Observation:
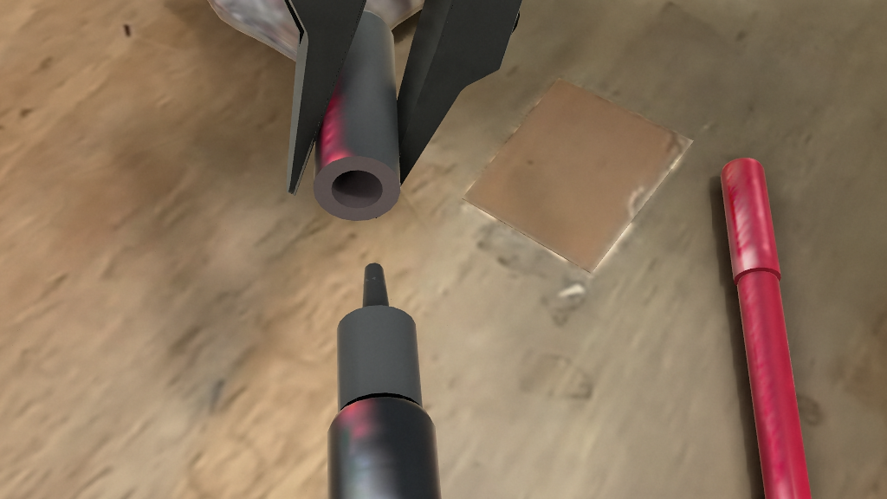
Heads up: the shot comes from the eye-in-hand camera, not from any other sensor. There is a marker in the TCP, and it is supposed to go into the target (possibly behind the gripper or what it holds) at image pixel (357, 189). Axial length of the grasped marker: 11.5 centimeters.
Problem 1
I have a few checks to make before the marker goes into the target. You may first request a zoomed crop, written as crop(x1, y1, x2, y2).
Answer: crop(190, 30, 550, 390)
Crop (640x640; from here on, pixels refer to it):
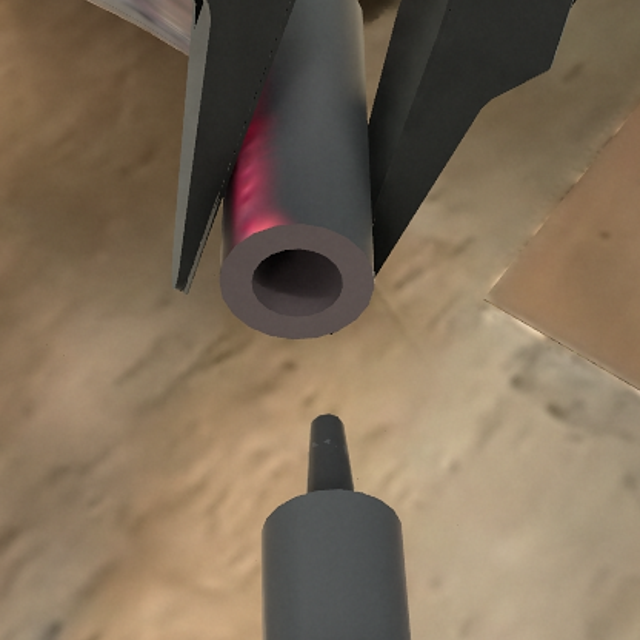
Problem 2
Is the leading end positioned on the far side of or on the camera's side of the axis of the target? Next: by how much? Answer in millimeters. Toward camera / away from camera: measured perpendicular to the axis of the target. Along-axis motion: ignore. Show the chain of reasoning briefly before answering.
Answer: Leading end at (326, 422), target at (297, 283)
Gap along the axis ≈ 23.4 mm
Pushed straight in, it lands at (324, 247)
Its miss has a component of 35.7 px towards the camera
Scale that way ≈ 7.66 px/mm
Offset = 35.7 / 7.66 = 4.7 mm
Final answer: 4.7 mm to the camera's side
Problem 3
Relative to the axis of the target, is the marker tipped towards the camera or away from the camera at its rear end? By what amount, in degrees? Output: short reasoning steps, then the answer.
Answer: If it were straight, the marker would be seen about 47° from end-on
It's seen about 48° from end-on
Its rear end leans 48 - 47 = 1° away from the camera, so its leading end points towards the camera
Final answer: 1° away
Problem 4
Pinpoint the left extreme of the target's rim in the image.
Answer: (251, 283)
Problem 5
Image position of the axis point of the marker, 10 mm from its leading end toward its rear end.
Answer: (330, 511)
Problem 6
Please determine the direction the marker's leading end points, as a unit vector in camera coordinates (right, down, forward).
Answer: [-0.08, -0.73, 0.68]
